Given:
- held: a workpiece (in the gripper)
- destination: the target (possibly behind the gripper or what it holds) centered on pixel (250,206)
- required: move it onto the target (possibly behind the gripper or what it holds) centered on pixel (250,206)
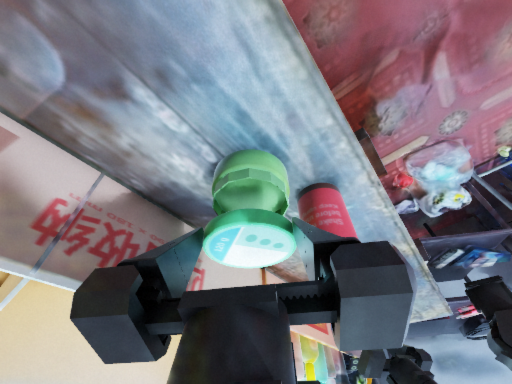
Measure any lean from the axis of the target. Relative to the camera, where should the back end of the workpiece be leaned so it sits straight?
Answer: Toward the camera
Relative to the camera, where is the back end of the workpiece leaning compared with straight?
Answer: Away from the camera
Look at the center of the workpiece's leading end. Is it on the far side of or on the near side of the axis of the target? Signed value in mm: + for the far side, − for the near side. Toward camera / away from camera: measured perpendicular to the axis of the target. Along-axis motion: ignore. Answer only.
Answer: +8
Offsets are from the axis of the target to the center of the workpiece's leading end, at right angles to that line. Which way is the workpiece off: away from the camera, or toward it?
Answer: away
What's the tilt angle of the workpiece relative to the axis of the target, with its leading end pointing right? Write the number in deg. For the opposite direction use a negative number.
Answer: -1
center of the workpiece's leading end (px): [249, 234]
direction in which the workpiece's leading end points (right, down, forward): [-0.02, -0.74, 0.67]
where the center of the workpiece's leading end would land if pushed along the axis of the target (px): [250, 211]
